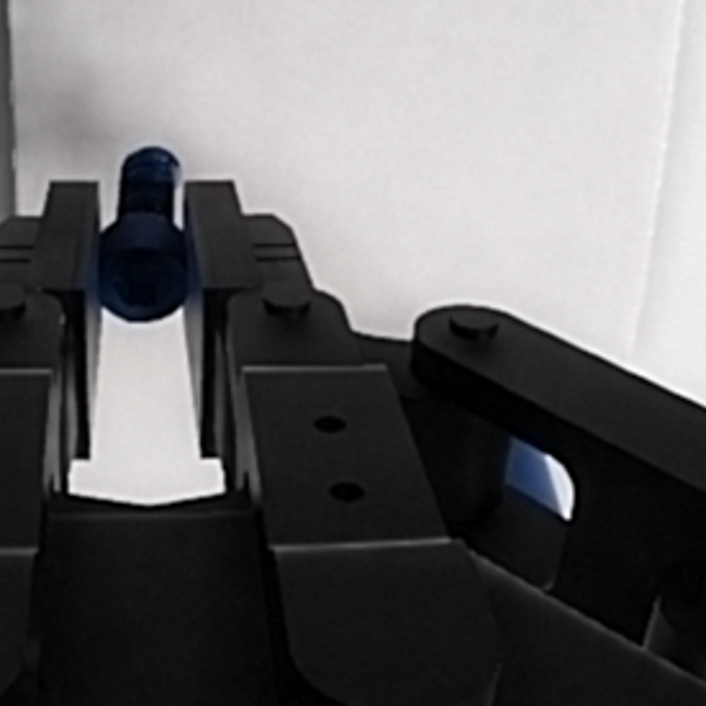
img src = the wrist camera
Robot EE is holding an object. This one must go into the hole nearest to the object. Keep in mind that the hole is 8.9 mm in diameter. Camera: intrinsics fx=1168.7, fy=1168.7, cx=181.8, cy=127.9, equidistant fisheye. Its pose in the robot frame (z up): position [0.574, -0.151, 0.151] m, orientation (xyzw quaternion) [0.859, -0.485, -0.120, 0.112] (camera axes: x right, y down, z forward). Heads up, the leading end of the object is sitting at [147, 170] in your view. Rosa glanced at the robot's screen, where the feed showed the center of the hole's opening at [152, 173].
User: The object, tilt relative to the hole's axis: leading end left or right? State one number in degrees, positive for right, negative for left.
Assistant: -9
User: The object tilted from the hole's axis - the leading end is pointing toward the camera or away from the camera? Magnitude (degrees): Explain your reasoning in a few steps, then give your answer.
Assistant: Leading end at [147, 170]
20 mm back along its center line: [143, 249]
If it were straight, that would be at [129, 221]
The difference has a component of 23.0 px away from the camera
At about 6.78 px/mm, that's 23.0 / 6.78 = 3.4 mm
Its back end leans asin(3.4 / 20) = 10° that way, so its leading end points toward the camera
Final answer: Toward, 10 degrees
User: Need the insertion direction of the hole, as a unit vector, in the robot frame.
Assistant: [0.00, 0.00, -1.00]
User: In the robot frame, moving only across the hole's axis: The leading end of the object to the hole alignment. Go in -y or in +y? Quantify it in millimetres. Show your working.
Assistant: Move right ≈ 0.9 mm, along [0.20, -0.98, 0.00]
Move away from the camera ≈ 4.4 mm, along [-0.98, -0.20, 0.00]
y: 0.9 × -0.98 + 4.4 × -0.2 = -1.8 mm
Final answer: -y, 1.8 mm
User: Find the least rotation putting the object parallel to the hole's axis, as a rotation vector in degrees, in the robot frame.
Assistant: [-11, 8, 0]
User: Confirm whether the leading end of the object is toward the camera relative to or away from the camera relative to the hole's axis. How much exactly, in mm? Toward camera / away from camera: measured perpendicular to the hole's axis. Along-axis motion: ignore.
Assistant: Toward, 4.4 mm
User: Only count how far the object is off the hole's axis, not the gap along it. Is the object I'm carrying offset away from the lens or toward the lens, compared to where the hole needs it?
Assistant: It's offset toward the lens.
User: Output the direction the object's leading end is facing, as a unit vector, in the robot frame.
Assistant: [0.14, 0.18, -0.97]
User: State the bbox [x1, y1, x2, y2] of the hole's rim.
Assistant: [124, 146, 180, 199]
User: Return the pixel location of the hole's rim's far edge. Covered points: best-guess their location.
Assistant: [144, 197]
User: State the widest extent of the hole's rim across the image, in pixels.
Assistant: 57 px
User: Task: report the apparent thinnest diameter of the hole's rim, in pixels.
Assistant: 52 px
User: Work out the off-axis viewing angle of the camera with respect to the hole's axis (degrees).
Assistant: 21 degrees
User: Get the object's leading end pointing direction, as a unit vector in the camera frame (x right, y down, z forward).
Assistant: [0.01, -0.50, 0.86]
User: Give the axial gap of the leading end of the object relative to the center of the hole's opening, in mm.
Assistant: 11.0 mm
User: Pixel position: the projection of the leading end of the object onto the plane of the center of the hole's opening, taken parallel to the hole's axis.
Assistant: [156, 146]
